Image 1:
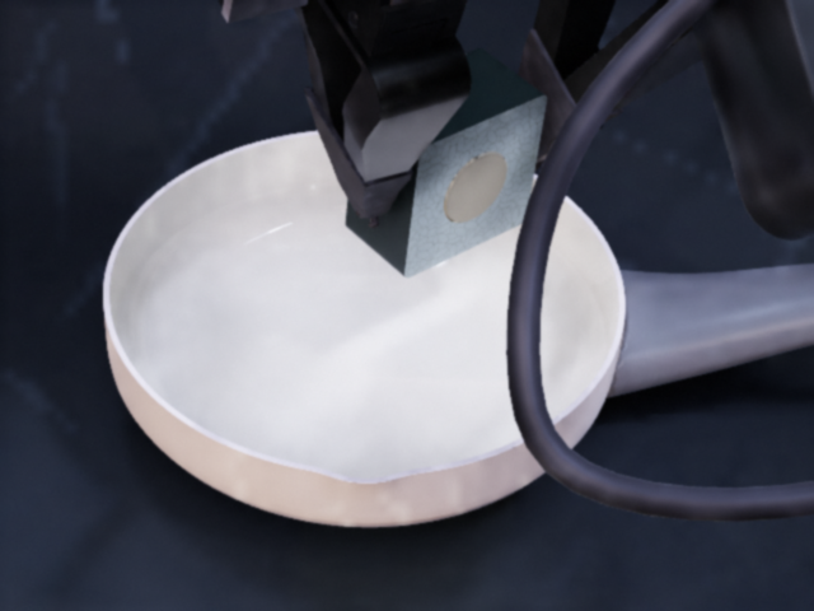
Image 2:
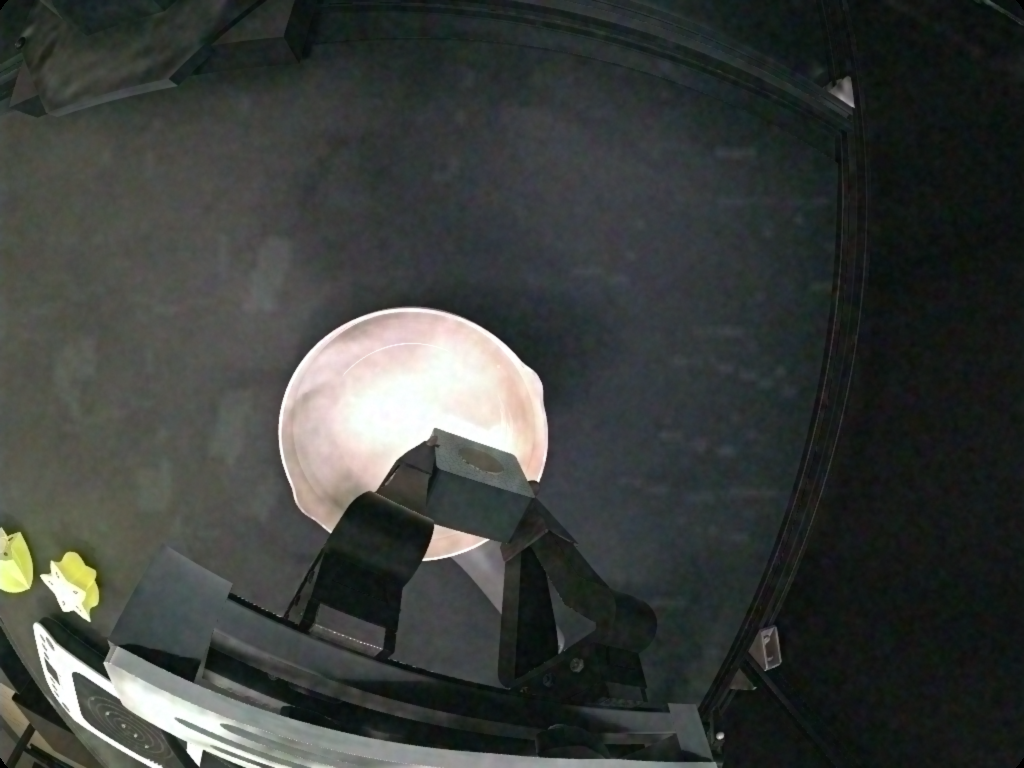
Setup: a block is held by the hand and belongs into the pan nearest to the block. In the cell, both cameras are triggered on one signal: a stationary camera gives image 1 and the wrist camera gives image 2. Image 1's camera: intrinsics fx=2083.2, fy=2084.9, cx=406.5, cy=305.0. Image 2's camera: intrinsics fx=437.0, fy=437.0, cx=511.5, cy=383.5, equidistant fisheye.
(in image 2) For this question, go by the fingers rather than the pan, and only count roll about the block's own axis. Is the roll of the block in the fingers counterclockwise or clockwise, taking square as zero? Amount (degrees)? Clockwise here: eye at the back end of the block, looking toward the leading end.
Counterclockwise, 9 degrees
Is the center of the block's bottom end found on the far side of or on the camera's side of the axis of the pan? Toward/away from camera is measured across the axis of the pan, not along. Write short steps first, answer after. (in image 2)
Image 2: leading end at (465, 462), pan at (410, 445)
Image 1: leading end at (435, 226), pan at (360, 286)
Let g be the gap along the axis, d the offset away from image 2's camera, and s the offset to the right in image 2
s ≈ 22.8 mm
In image 2 it looks 4.9 mm out along the axis: 0.36 g + 0.92 d - 0.16 s = 4.9
In image 1 it looks 14.5 mm out along the axis: 0.76 g - 0.27 d + 0.59 s = 14.5
Solving: g = 4.1 mm, d = 7.7 mm
=> Far side
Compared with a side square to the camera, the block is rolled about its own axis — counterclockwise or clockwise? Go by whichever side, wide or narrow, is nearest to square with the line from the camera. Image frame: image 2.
Clockwise
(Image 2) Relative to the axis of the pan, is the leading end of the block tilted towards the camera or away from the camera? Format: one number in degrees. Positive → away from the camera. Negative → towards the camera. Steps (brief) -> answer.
Leading end at (465, 462)
30 mm back along its center line: (474, 499)
If it were straight, that would be at (473, 496)
The difference has a component of 3.5 px away from the camera
At about 2.45 px/mm, that's 3.5 / 2.45 = 1.4 mm
Its back end leans asin(1.4 / 30) = 3° that way, so its leading end points towards the camera
=> -3
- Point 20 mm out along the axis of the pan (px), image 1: (363, 216)
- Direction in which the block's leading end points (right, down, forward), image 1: [-0.10, 0.74, 0.66]
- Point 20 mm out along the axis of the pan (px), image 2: (408, 464)
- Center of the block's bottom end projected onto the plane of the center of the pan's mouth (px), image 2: (464, 459)
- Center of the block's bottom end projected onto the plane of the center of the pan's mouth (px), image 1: (434, 240)
